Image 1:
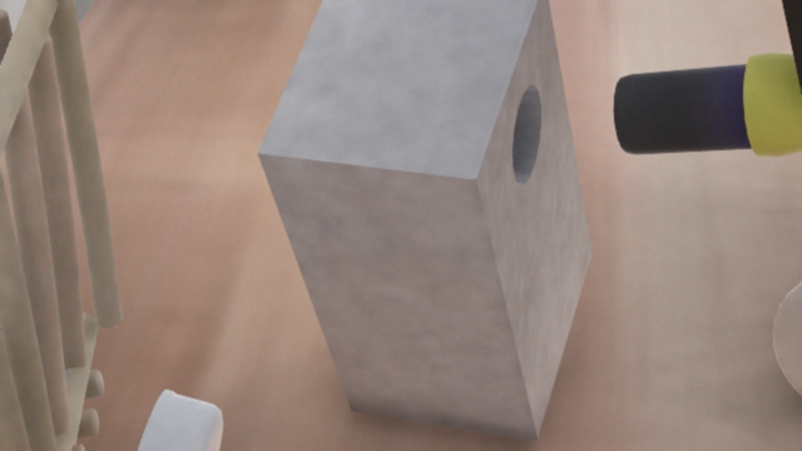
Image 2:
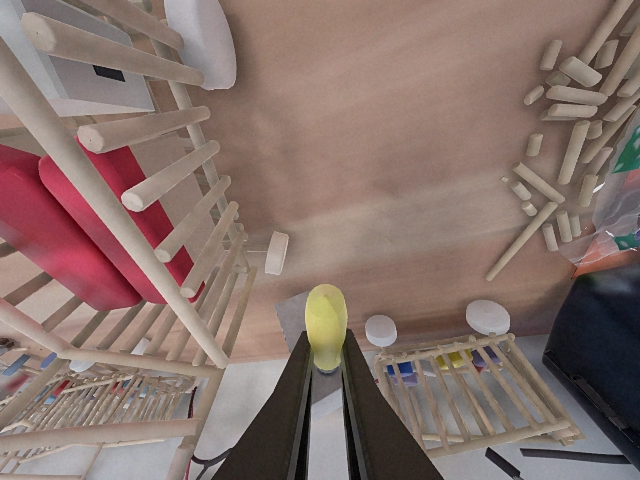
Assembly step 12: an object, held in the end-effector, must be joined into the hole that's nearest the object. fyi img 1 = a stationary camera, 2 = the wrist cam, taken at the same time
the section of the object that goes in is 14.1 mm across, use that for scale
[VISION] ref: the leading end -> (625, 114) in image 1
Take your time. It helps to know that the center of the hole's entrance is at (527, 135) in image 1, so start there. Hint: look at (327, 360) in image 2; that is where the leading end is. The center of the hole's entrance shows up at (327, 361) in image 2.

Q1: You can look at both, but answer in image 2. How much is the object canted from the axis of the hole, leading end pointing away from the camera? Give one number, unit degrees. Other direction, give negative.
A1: 11
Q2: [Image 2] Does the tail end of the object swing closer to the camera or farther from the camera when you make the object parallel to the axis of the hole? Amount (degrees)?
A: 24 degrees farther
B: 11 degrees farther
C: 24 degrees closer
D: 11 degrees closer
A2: B
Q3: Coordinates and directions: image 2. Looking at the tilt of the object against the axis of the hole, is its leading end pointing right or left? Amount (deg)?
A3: 0 degrees
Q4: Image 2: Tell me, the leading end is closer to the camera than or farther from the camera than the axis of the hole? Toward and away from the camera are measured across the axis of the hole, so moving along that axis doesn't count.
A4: Closer
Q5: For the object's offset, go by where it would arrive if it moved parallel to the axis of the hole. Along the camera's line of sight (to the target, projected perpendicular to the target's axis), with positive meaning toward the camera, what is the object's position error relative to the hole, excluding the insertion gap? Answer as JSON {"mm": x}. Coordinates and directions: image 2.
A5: {"mm": 6}
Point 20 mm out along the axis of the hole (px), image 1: (638, 147)
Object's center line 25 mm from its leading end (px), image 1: (768, 104)
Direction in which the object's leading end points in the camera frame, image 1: [-0.91, 0.05, 0.41]
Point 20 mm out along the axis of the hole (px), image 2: (326, 348)
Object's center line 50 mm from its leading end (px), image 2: (324, 335)
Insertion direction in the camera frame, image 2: [0.06, 0.79, 0.61]
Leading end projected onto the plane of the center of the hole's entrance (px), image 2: (328, 371)
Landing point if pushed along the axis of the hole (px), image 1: (526, 104)
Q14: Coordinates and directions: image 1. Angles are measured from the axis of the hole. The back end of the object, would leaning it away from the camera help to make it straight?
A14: Yes
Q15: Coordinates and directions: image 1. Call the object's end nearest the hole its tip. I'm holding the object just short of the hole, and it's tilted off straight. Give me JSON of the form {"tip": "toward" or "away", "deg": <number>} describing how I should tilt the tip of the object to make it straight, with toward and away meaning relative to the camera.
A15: {"tip": "toward", "deg": 6}
